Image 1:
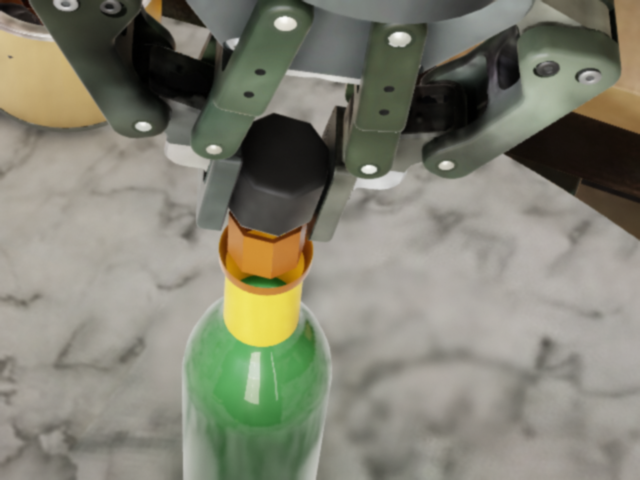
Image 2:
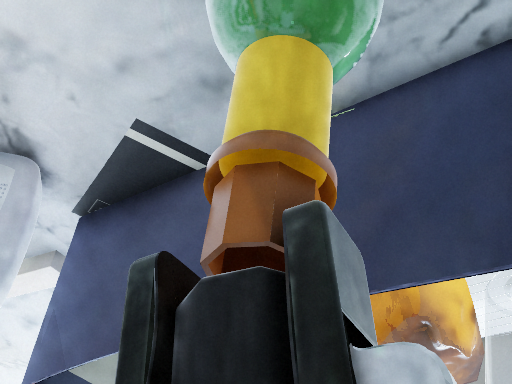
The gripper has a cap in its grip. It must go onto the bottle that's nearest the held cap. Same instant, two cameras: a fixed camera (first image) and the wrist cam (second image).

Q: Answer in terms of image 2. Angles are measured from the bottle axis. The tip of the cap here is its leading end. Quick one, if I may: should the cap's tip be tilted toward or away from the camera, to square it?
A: Toward

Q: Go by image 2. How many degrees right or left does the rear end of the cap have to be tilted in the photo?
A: 8° left.
